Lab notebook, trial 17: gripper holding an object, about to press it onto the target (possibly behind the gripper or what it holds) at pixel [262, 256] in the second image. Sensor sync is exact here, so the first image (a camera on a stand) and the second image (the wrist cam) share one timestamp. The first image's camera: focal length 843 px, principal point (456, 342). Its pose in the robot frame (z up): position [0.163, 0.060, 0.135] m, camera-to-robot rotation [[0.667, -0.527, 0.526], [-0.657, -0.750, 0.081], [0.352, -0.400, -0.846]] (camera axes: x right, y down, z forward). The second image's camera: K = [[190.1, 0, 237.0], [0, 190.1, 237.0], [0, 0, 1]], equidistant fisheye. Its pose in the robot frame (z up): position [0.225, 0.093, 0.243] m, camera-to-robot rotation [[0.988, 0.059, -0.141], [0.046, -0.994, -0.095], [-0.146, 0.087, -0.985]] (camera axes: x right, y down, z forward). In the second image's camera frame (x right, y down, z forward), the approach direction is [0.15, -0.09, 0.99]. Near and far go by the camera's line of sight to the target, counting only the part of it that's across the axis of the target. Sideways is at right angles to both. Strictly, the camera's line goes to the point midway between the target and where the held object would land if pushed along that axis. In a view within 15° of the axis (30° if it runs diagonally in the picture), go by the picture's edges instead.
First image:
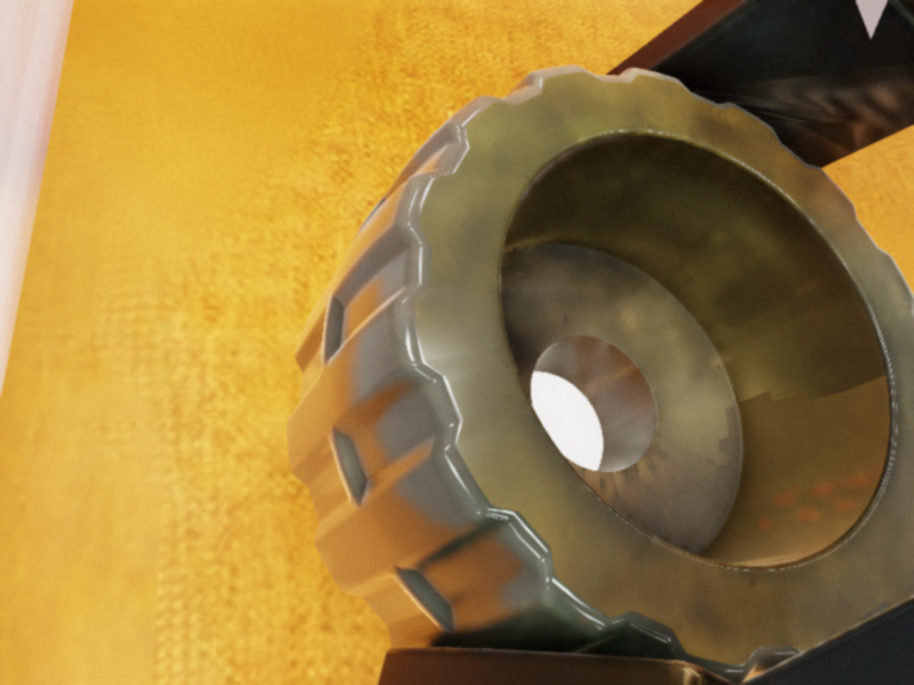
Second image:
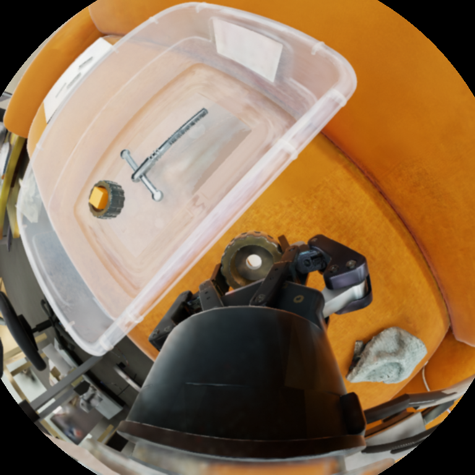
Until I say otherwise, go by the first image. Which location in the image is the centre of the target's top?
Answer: (559, 388)

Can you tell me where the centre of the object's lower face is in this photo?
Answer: (543, 434)

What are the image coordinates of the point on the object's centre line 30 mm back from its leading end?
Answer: (701, 335)

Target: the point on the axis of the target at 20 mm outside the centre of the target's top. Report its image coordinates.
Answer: (644, 322)

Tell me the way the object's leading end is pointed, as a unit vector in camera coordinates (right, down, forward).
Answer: [-0.38, 0.38, 0.84]

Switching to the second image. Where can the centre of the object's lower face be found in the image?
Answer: (254, 259)

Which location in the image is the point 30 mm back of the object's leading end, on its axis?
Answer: (252, 267)

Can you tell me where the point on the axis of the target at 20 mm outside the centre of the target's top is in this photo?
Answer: (262, 260)

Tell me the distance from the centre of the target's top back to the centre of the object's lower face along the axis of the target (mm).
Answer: 3 mm

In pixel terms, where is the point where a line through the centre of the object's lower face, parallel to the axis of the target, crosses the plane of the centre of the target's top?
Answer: (254, 258)

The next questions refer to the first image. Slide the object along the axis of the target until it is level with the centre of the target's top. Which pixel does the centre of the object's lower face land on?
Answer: (531, 442)

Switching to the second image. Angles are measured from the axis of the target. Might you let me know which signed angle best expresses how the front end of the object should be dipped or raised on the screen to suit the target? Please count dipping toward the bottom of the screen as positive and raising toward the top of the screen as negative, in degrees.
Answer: +2°

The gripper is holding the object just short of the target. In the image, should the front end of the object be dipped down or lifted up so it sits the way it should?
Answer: down

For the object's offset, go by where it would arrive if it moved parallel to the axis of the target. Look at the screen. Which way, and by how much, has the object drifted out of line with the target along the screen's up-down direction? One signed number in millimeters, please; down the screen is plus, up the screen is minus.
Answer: +2 mm

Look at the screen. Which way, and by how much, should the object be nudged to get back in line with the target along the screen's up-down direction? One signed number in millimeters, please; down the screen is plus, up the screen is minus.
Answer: -2 mm

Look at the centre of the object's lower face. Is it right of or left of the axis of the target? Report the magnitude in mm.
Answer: left, 9 mm

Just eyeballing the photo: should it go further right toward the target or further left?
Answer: It should go further right.

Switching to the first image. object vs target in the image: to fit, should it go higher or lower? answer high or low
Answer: high
